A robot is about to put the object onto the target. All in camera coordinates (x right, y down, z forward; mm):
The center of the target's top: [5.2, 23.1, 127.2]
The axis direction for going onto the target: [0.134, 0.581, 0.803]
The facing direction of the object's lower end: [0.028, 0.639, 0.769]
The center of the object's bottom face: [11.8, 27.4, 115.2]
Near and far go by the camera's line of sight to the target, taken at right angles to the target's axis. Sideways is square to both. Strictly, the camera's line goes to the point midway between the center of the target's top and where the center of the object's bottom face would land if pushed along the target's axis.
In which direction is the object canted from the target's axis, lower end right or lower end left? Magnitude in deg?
Left, 7°

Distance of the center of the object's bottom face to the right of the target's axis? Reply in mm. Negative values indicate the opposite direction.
6

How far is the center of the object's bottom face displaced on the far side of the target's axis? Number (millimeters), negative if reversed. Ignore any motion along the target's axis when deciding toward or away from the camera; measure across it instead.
-11

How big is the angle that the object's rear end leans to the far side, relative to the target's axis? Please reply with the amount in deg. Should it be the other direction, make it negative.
3
